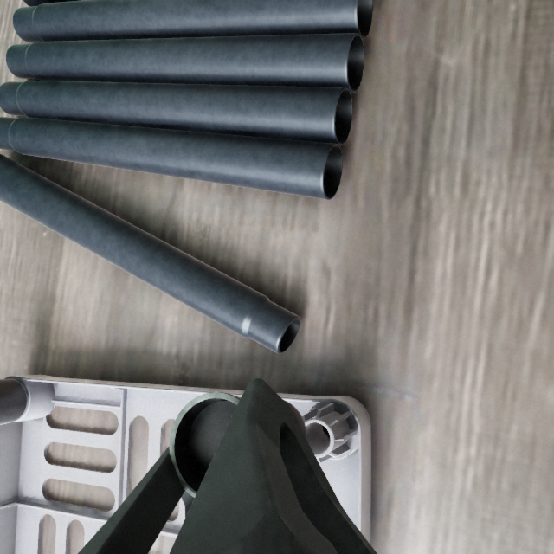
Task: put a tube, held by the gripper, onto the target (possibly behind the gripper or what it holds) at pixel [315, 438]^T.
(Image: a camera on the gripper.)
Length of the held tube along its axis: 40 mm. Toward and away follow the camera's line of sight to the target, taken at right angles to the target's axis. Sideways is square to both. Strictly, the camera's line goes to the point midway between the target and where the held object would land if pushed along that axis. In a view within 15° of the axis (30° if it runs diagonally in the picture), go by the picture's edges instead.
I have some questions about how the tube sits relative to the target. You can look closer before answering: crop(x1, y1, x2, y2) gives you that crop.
crop(180, 340, 350, 510)
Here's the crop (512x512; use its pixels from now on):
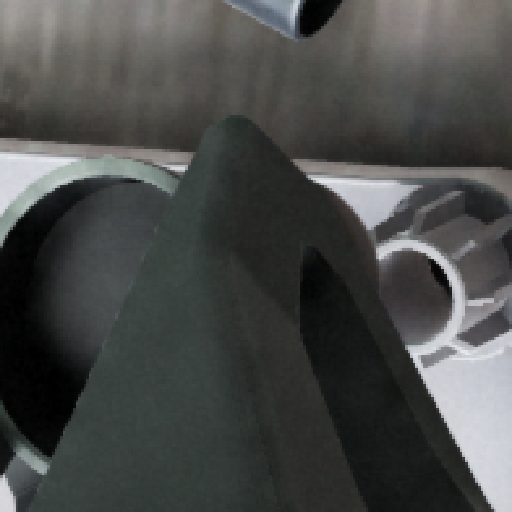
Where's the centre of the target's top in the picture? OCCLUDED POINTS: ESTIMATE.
[407, 297]
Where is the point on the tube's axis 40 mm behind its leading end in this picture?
[104, 324]
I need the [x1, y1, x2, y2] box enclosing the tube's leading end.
[192, 173, 386, 392]
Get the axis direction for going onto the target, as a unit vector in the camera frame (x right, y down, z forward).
[0.38, 0.09, 0.92]
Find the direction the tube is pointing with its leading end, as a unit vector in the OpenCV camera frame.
[0.38, 0.18, 0.91]
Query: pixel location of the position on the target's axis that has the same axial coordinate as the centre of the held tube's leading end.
[320, 349]
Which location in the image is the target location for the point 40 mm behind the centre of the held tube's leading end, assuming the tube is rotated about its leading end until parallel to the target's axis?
[105, 367]
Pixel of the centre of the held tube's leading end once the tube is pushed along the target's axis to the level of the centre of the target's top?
[378, 238]
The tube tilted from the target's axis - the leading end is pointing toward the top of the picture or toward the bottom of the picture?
Down
